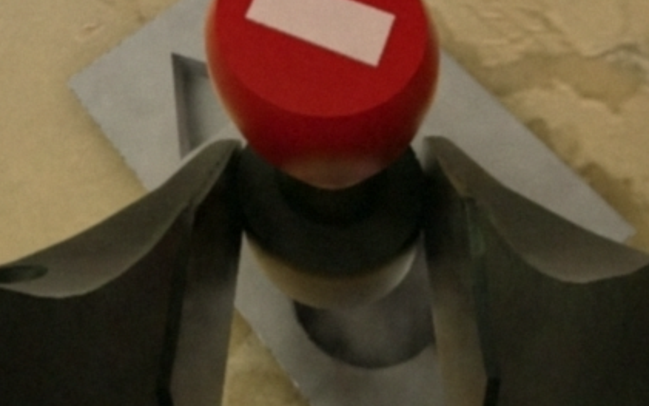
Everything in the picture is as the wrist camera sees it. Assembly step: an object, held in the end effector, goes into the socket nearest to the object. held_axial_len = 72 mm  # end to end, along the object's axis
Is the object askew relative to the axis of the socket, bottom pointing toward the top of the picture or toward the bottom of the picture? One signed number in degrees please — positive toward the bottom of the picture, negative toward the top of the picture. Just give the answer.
6

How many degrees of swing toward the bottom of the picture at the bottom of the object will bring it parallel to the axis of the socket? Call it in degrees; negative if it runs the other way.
-6

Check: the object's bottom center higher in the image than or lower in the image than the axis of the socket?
higher

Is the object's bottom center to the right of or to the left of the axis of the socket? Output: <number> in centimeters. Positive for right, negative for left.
-0.7

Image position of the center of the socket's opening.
[366, 279]

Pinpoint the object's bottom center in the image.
[331, 223]

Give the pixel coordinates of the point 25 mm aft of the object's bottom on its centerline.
[325, 173]

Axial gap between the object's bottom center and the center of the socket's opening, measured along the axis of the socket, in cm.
Can't tell exactly from nearly end-on: probably 1.2 to 3.1 cm. A side view would help.

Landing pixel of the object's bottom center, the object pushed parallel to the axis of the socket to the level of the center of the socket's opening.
[338, 244]
